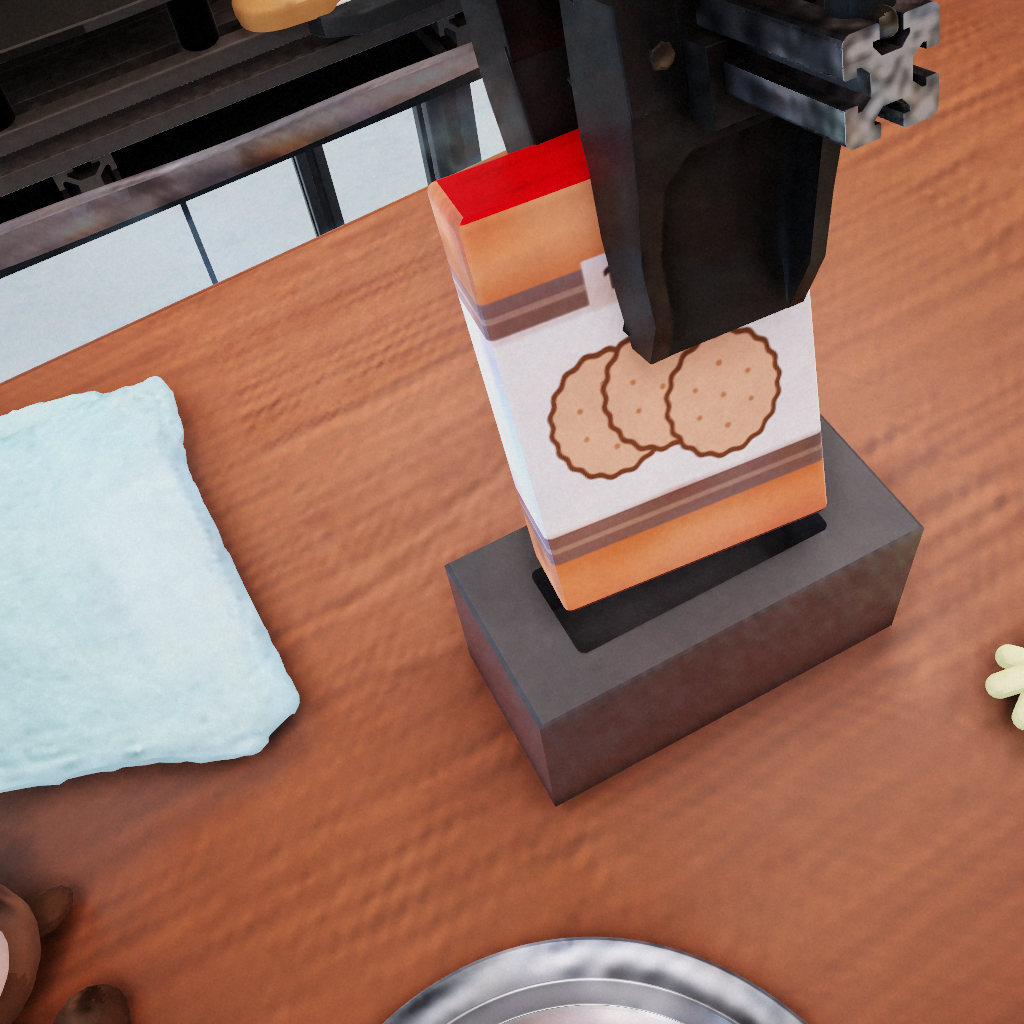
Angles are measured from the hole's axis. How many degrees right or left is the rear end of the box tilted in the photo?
9° left.
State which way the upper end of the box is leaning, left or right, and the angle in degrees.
Left, 9 degrees
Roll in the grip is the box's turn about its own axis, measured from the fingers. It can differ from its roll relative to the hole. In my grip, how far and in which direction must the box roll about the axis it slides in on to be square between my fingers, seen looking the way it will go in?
6° counterclockwise
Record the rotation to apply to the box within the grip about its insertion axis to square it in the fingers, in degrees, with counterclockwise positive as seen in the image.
+6°
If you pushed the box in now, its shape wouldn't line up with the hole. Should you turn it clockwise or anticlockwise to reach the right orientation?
Turn it anticlockwise.
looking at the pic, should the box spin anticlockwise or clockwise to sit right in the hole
anticlockwise
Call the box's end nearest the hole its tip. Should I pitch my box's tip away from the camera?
Yes.
